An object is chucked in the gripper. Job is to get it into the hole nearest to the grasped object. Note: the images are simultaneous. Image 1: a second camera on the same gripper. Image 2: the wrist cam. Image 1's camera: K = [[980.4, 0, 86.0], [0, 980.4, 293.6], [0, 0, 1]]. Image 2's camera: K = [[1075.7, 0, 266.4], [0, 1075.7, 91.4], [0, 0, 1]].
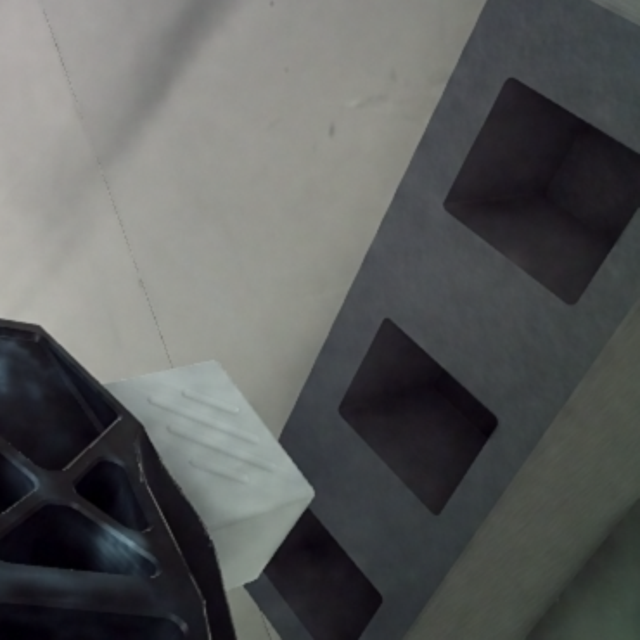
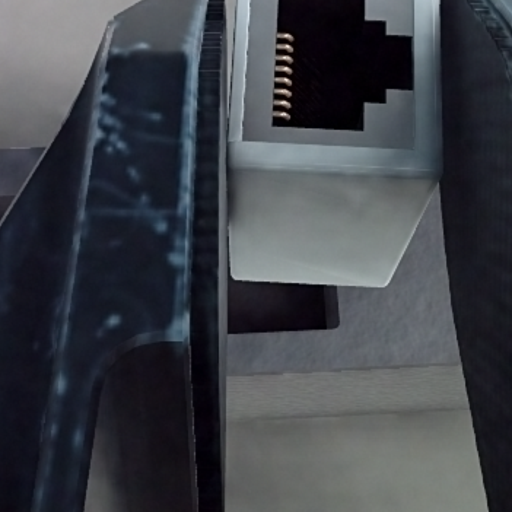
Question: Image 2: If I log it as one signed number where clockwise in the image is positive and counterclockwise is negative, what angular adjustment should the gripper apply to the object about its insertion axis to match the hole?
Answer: -5.7°
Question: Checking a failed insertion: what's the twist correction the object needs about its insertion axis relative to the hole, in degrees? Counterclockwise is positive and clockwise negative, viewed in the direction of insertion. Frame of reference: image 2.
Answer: 5.7°
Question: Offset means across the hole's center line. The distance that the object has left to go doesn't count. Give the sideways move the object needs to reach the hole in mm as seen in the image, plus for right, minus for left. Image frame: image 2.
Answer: -4 mm
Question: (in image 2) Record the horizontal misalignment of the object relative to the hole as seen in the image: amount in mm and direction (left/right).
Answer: 4 mm right
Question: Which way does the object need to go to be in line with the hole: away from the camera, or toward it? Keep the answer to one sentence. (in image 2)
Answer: It needs to go away from the camera.
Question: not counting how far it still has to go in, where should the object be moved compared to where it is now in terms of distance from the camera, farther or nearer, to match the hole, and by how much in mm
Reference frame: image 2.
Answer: farther, 3 mm
